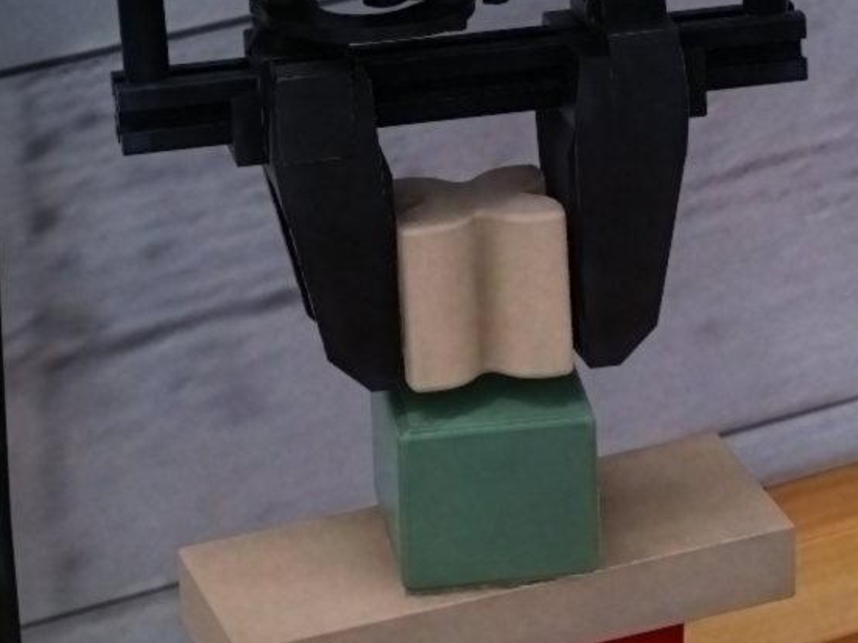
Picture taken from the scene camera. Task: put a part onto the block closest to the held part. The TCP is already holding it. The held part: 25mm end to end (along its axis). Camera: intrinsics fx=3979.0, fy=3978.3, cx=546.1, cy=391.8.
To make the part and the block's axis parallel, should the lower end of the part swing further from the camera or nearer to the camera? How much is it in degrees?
10.2° further
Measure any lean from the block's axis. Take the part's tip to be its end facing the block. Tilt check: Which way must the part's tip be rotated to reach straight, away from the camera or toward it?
The tip must be rotated 10.2° away from the camera.
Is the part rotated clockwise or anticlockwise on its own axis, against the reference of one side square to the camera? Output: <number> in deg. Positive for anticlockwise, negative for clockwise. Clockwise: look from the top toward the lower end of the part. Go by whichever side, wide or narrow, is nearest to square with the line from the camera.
+8.0
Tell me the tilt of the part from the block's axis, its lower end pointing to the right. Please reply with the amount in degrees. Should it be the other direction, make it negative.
+2.1
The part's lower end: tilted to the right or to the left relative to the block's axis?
Right
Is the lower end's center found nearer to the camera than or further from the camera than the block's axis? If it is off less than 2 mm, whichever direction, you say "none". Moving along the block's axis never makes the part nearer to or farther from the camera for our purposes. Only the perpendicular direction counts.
none
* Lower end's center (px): (480, 357)
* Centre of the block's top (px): (479, 372)
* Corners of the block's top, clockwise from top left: (367, 333), (556, 313), (594, 411), (398, 433)
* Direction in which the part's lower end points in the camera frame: [0.05, 0.93, 0.36]
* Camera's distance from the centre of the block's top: 58.4 cm
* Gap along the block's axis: 2.4 mm
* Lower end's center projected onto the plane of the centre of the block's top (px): (481, 371)
